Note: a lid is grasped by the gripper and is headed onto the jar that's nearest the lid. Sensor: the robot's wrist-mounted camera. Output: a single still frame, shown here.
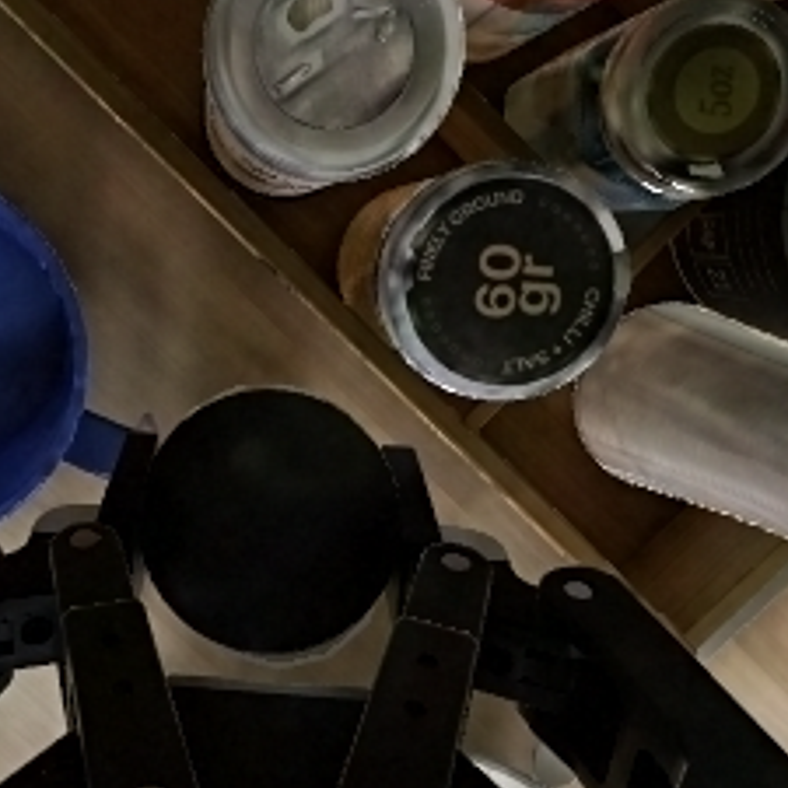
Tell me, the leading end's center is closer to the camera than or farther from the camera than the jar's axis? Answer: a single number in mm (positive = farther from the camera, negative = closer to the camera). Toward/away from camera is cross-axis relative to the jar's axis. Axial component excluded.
-17

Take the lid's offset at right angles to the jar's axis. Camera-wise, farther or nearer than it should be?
Nearer

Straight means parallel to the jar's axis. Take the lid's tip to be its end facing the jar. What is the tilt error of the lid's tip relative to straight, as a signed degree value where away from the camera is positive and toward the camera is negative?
+8°
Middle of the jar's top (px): (282, 571)
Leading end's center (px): (267, 507)
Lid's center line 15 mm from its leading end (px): (268, 522)
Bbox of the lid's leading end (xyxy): [146, 383, 391, 630]
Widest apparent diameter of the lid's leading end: 247 px
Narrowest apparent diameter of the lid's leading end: 243 px
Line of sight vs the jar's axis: 22°
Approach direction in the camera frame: [-0.02, -0.13, 0.99]
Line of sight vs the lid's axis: 11°
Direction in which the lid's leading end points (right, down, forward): [0.04, -0.01, 1.00]
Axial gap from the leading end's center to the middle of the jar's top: 7 mm
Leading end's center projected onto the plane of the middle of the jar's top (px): (265, 497)
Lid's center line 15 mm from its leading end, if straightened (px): (273, 532)
